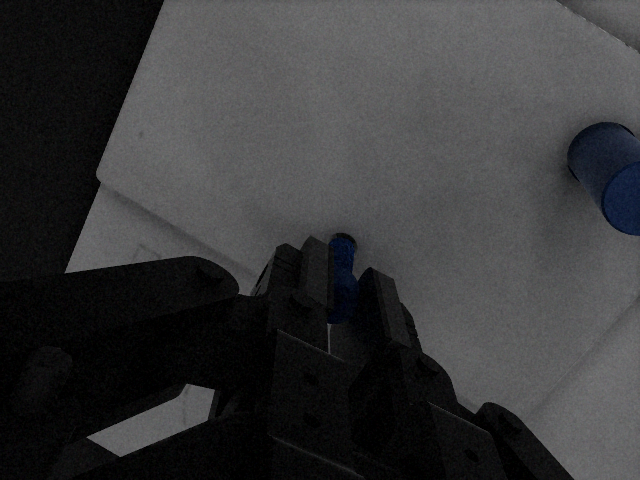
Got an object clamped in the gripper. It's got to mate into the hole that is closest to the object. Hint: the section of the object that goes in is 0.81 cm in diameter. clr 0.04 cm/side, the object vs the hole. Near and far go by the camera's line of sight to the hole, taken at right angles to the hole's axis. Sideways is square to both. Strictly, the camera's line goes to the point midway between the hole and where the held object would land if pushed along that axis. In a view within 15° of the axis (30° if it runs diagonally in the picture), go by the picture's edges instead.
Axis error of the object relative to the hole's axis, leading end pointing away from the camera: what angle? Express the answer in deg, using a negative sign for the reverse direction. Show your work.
Leading end at x=340, y=249
20 mm back along its center line: x=335, y=286
If it were straight, that would be at x=328, y=279
The difference has a component of 4.6 px away from the camera
At about 3.42 px/mm, that's 4.6 / 3.42 = 1.3 mm
Its tail end leans asin(1.3 / 20) = 4° that way, so its leading end points toward the camera
Answer: -4
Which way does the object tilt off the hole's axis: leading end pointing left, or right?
left
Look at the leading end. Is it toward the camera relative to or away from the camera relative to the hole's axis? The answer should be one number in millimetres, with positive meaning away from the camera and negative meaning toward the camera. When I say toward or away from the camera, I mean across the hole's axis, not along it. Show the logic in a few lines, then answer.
Leading end at x=340, y=249, hole at x=341, y=247
Gap along the axis ≈ 1.6 mm
Pushed straight in, it lands at x=341, y=247
Its miss has a component of 0.2 px away from the camera
Scale that way ≈ 3.13 px/mm
Offset = 0.2 / 3.13 = 0.1 mm
Answer: +0.1
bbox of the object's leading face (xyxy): [326, 237, 354, 262]
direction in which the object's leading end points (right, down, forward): [0.10, -0.46, 0.88]
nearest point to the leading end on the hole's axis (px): x=340, y=249
